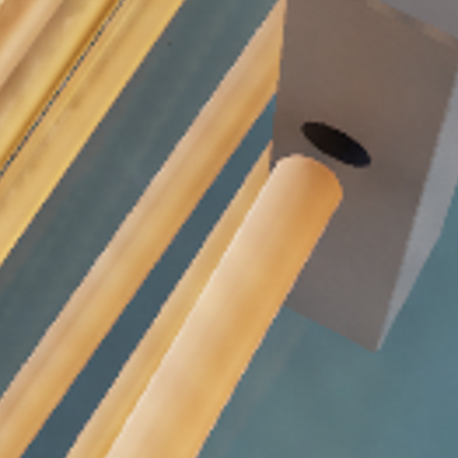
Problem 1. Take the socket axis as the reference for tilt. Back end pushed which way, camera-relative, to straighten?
Away from the camera.
